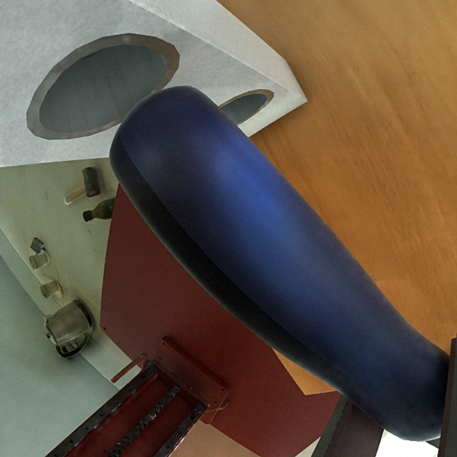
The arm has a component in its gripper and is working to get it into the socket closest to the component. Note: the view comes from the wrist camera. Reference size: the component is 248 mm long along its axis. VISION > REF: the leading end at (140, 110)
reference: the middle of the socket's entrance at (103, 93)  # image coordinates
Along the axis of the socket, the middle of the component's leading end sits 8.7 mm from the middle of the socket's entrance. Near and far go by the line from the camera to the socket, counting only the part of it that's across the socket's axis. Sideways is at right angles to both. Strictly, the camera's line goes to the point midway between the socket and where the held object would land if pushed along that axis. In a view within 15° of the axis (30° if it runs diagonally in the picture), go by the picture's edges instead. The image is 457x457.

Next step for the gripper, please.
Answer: Swing the component's rear end 14.8° left and 5.2° closer to the camera, pivoting on its leading end. Move the component 7 mm left. Then slide it straight in.
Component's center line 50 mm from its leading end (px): (277, 267)
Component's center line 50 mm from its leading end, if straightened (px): (240, 304)
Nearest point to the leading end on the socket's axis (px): (113, 123)
